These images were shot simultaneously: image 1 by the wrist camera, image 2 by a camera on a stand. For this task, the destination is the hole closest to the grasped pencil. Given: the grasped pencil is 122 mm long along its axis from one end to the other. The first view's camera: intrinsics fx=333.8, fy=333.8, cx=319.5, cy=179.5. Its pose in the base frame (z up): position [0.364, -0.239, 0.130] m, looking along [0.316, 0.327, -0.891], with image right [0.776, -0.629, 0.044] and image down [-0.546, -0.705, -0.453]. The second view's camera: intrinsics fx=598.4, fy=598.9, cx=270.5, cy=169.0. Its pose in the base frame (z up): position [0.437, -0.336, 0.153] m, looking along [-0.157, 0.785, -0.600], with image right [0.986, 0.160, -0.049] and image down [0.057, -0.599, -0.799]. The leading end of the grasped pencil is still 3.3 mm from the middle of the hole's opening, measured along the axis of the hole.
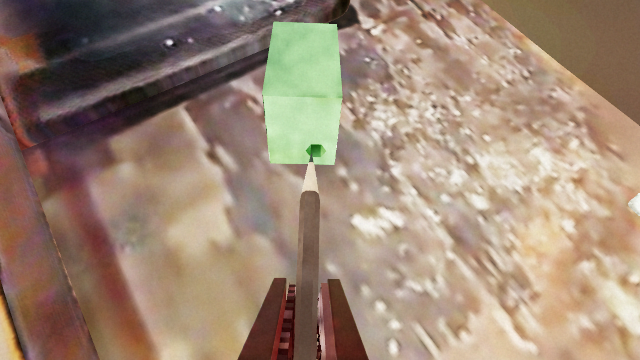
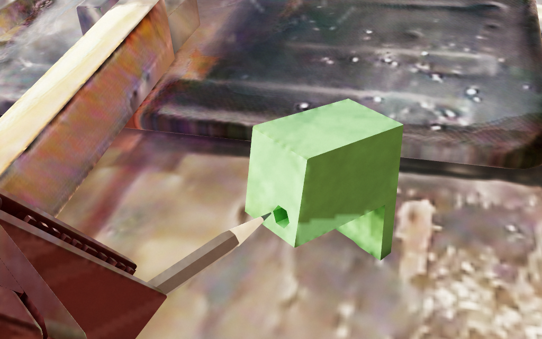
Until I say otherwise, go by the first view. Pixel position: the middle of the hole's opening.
[315, 150]

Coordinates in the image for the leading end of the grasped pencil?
[311, 153]

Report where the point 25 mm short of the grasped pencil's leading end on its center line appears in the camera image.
[309, 217]

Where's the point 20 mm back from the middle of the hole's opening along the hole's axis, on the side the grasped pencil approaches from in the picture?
[315, 192]

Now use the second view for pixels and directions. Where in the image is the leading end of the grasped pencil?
[270, 213]

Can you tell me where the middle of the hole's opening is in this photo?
[281, 216]

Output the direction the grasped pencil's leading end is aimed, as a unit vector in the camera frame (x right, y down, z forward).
[0.75, -0.47, 0.46]

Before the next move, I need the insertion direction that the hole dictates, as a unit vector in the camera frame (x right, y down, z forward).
[0.74, -0.26, 0.62]

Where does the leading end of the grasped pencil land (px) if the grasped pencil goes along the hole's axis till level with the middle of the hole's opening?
[278, 210]

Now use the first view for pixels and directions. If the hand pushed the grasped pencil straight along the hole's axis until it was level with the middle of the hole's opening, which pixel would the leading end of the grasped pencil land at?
[311, 147]

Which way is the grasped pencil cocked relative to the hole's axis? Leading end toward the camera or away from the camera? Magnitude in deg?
Toward, 14.9 degrees

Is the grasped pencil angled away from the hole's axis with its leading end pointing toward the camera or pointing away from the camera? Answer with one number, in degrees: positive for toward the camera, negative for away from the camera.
+14.9

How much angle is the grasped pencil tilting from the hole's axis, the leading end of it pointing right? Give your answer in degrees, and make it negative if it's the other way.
+1.2

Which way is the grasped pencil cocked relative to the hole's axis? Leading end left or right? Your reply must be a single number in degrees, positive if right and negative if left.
+1.2

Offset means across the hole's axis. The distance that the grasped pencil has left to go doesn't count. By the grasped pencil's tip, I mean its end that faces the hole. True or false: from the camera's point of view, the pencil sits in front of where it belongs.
True

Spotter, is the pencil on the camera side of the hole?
Yes
